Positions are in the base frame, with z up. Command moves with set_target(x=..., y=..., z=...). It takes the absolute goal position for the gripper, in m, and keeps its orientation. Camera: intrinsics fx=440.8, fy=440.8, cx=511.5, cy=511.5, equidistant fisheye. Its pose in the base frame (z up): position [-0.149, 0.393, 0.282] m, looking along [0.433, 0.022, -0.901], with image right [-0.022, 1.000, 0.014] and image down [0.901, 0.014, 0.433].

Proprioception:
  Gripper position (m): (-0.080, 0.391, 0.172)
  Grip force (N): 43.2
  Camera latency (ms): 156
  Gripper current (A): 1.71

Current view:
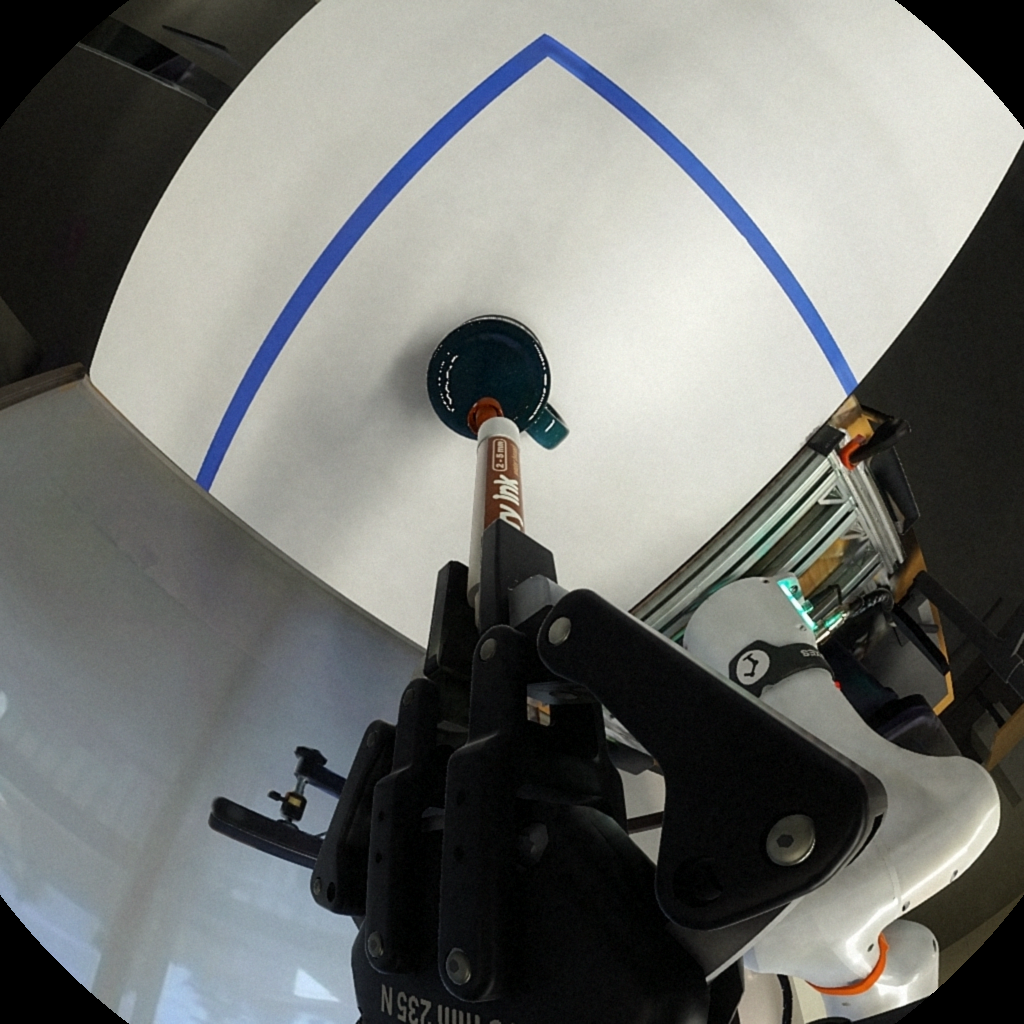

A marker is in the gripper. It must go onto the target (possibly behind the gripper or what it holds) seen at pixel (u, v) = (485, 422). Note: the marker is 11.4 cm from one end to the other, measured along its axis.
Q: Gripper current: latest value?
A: 1.71 A
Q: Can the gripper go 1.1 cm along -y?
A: set_target(x=-0.080, y=0.380, z=0.172)
